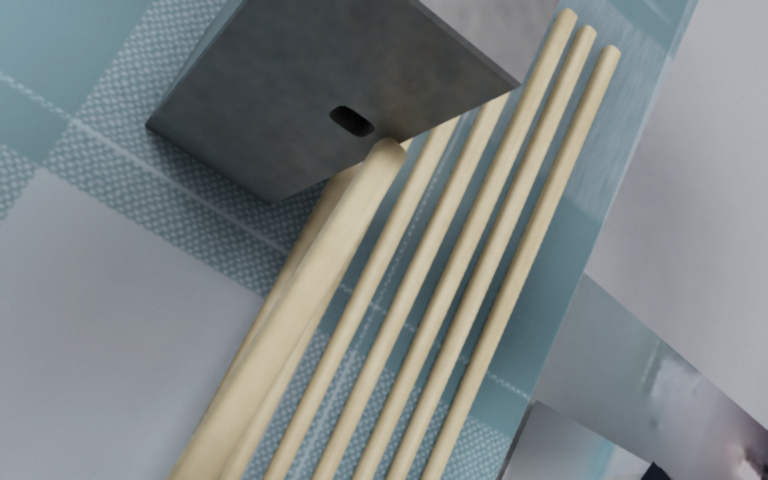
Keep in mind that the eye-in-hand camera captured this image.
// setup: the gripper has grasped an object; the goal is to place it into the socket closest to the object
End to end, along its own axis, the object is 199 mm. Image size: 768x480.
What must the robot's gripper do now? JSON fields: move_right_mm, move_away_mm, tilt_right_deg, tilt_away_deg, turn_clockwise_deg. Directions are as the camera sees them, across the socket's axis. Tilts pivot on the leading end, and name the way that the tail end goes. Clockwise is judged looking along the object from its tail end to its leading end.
{"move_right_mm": -8.7, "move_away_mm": -0.3, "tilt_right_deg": 4, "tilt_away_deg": 15, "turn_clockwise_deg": 0}
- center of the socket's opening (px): (351, 121)
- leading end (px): (391, 149)
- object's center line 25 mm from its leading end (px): (331, 248)
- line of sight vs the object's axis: 49.2°
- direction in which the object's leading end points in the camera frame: [0.40, -0.72, 0.57]
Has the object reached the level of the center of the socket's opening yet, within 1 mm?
yes
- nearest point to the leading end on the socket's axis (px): (349, 126)
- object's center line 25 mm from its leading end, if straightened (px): (332, 267)
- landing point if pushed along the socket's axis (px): (393, 145)
